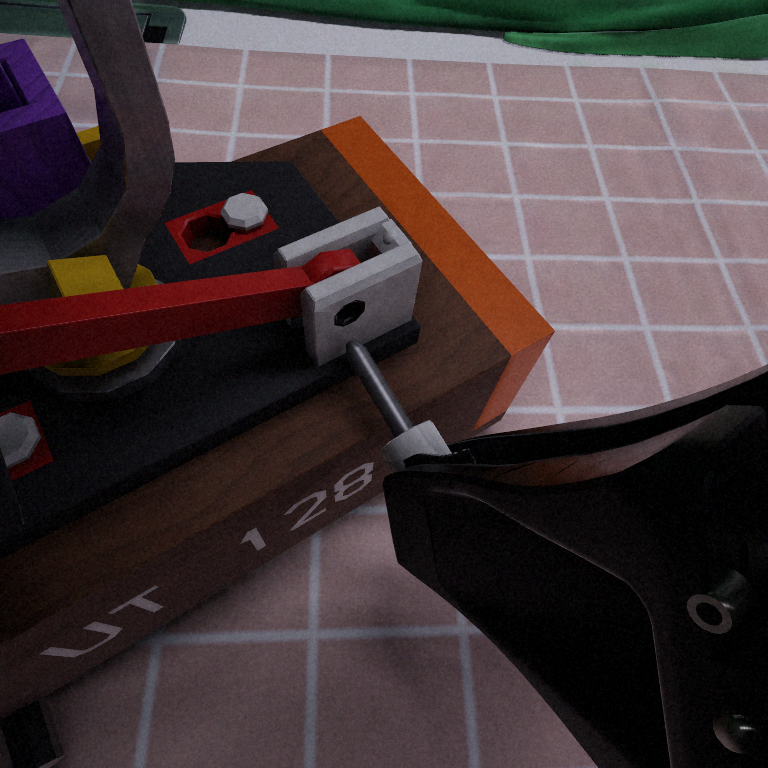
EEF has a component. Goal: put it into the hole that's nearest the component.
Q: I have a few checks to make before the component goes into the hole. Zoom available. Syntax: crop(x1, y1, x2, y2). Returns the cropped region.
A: crop(290, 300, 480, 490)
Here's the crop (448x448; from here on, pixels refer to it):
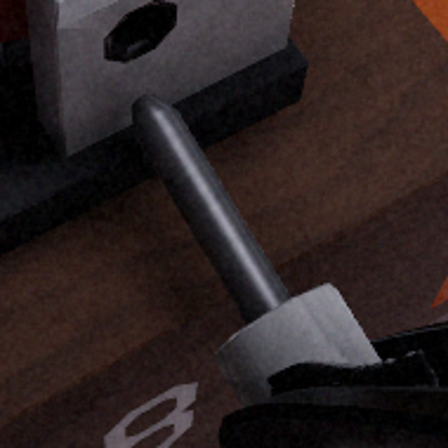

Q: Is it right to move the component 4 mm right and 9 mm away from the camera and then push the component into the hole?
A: No. That move goes the wrong way. Tilt the component's back end 4° right and 7° toward the camera, pivoting on its leading end. Move the component 4 mm right and 9 mm toward the camera. Then push it straight in.
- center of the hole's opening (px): [140, 31]
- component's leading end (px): [141, 99]
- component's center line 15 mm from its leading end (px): [216, 223]
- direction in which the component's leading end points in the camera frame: [-0.50, -0.83, 0.25]
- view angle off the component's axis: 70°
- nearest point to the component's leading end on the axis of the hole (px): [146, 40]
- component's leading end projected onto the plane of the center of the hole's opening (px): [135, 91]
